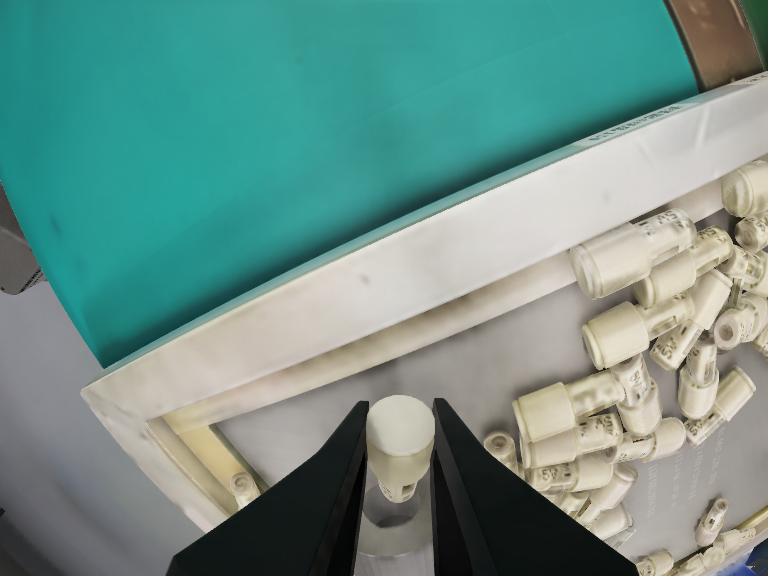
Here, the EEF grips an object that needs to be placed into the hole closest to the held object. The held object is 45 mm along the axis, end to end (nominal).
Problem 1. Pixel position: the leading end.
x=396, y=485
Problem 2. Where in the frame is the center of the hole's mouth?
x=389, y=503
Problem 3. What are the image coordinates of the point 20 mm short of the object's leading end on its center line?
x=397, y=461
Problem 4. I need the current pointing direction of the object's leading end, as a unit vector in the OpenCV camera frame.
[0.00, 0.77, 0.63]
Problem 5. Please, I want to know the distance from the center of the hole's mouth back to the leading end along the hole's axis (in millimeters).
8.2 mm
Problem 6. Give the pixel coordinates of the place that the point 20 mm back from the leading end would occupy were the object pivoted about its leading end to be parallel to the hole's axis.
x=388, y=446
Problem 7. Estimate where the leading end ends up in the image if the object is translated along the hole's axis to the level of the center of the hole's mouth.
x=398, y=498
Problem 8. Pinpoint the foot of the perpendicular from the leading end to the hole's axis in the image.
x=386, y=490
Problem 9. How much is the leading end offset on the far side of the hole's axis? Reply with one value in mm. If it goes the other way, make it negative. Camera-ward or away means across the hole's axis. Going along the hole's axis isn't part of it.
1.5
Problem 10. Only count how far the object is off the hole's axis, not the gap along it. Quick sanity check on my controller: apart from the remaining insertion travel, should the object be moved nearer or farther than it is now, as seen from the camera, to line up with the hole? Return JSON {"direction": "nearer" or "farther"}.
{"direction": "nearer"}
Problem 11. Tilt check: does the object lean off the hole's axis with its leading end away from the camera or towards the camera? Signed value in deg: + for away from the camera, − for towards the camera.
19
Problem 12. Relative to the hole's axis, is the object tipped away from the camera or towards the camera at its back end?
Towards
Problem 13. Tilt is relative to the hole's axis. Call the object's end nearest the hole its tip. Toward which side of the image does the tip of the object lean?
Left
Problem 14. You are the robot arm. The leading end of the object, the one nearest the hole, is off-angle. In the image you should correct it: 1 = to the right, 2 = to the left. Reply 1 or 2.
1
